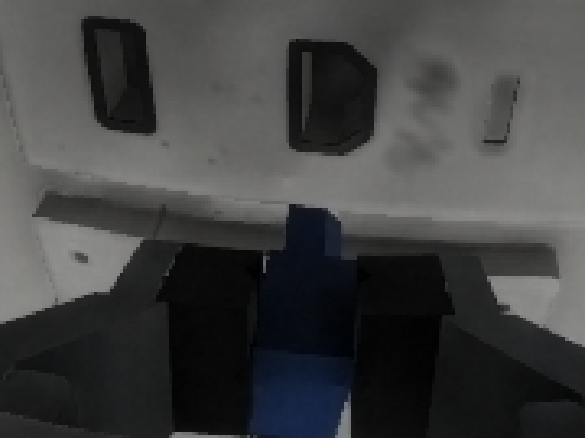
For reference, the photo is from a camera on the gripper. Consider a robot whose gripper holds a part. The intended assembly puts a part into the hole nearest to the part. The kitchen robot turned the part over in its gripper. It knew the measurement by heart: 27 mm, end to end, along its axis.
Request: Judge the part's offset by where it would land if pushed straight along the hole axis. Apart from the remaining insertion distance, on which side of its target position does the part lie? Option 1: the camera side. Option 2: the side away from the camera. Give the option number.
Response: 2

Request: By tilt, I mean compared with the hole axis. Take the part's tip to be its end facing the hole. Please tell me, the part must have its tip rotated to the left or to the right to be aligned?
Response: To the right.
